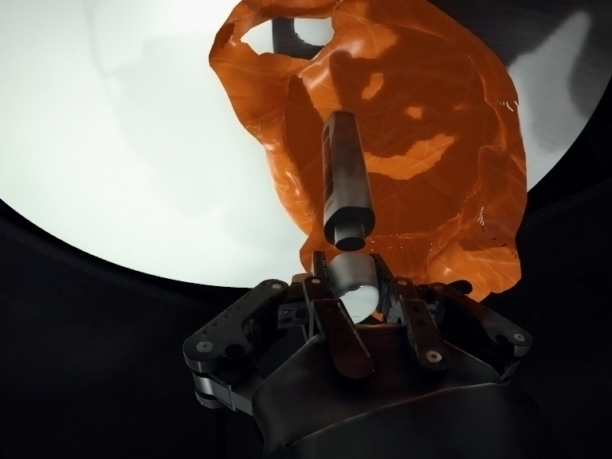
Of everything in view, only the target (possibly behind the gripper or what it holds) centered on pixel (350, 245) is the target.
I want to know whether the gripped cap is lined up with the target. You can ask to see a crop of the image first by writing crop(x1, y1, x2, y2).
crop(280, 200, 420, 340)
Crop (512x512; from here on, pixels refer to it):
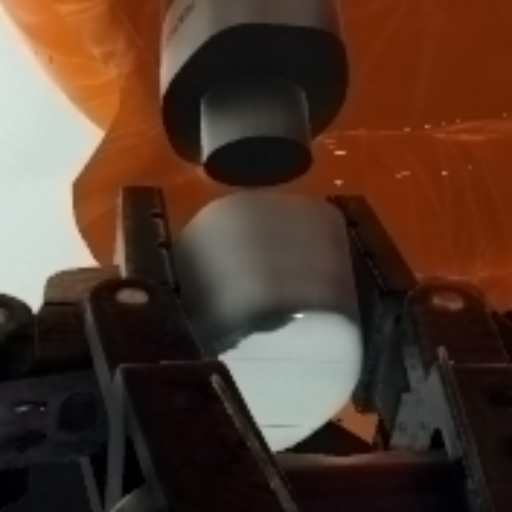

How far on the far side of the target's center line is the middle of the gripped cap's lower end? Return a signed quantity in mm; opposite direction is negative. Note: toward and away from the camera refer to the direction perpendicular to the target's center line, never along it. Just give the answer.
+8

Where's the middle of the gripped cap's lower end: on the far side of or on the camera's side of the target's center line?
far side

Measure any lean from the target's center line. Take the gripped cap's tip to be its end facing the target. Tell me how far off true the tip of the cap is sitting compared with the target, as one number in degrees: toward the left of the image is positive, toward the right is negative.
2°

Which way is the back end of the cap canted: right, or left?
It's canted right.

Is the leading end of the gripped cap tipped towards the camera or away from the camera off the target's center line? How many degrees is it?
13 degrees away

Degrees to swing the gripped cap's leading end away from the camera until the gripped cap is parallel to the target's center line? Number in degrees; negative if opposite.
-13

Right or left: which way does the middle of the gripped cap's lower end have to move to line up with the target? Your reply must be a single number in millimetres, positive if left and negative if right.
-3

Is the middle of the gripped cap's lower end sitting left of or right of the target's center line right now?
left
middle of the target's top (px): [258, 164]
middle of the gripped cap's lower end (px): [248, 282]
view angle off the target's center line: 62 degrees
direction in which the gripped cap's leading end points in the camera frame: [0.02, -0.70, 0.71]
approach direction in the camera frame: [0.02, -0.85, 0.53]
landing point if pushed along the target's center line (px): [243, 187]
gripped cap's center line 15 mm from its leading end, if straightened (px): [253, 370]
